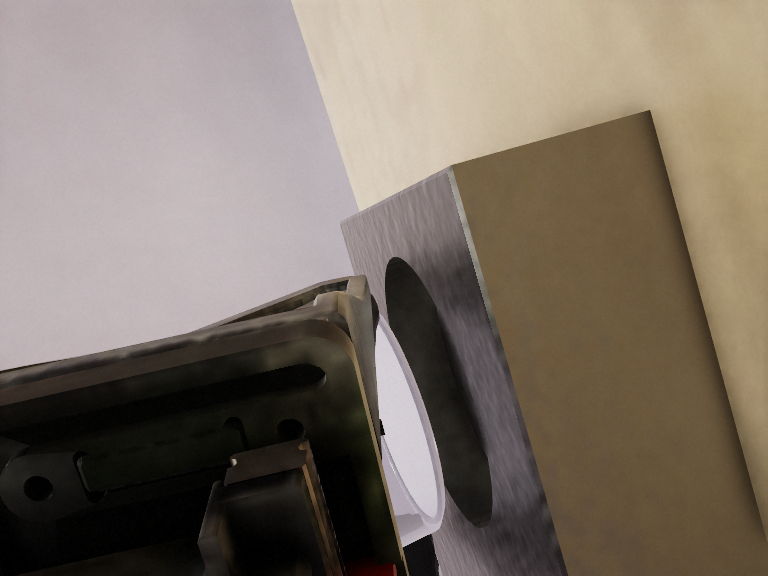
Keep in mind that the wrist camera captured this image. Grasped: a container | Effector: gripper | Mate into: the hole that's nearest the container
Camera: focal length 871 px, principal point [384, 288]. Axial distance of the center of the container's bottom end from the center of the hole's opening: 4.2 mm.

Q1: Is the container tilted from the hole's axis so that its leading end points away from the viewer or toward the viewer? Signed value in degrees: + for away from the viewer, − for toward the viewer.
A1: 2

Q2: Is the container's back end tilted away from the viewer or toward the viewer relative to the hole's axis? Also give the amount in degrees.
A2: 2 degrees toward

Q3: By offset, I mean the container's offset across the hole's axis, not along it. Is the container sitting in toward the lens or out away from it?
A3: out

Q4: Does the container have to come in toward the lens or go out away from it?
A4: in

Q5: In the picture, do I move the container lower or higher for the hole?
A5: Move it higher in the picture.

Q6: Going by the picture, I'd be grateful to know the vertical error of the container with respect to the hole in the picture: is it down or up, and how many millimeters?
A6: Down, 1.7 mm

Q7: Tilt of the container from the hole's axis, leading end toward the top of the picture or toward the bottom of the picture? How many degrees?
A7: 1 degree up

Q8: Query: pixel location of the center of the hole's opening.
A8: [433, 391]

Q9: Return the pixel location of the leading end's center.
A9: [399, 411]

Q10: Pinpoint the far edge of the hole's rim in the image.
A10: [408, 399]

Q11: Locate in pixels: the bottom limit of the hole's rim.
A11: [479, 528]

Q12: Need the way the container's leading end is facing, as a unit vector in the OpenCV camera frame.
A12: [0.93, -0.29, 0.23]

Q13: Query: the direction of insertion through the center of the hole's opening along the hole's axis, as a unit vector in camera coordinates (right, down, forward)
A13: [0.94, -0.28, 0.20]

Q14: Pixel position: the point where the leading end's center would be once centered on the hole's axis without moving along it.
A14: [413, 397]

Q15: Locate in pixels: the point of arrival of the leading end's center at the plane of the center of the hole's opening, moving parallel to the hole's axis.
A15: [417, 405]
